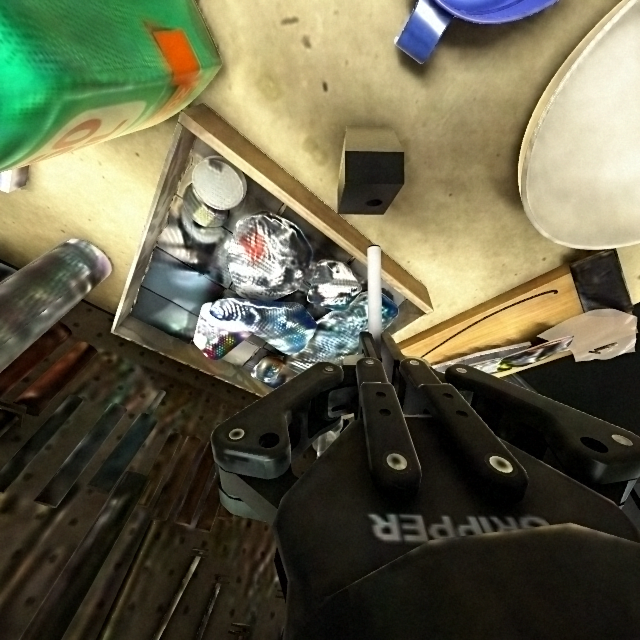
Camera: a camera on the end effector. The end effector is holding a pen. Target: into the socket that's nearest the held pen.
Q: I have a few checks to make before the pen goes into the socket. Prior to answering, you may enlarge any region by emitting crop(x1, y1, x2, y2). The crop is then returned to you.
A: crop(310, 190, 460, 340)
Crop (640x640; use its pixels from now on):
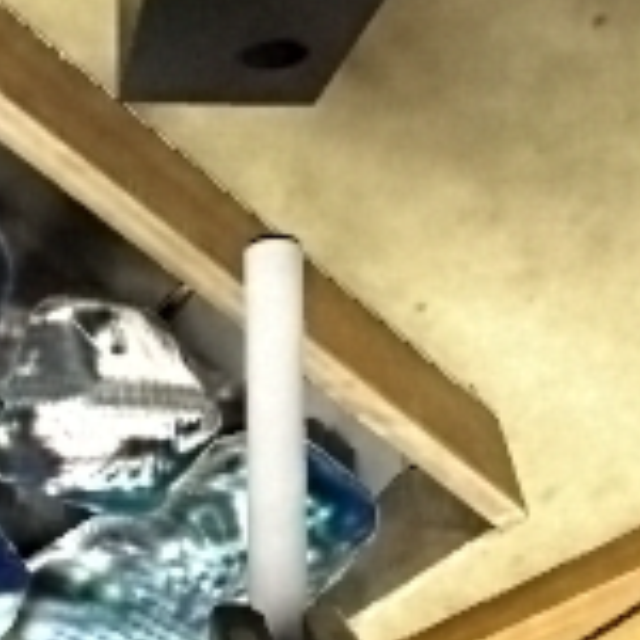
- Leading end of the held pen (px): (273, 242)
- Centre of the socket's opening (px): (273, 55)
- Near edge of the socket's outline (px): (273, 41)
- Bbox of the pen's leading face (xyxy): [244, 231, 302, 254]
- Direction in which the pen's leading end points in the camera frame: [0.02, -0.99, 0.14]
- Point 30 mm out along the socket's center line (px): (273, 260)
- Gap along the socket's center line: 28 mm
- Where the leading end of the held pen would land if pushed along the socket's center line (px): (272, 49)
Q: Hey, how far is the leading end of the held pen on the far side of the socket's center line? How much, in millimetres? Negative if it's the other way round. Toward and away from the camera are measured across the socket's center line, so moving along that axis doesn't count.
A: -2
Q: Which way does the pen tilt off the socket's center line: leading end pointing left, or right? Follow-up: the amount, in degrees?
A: Left, 1°
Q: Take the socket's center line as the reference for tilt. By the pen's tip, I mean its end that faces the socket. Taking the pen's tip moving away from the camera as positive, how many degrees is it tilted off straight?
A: 8°
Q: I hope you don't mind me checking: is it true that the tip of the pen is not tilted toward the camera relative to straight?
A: Yes
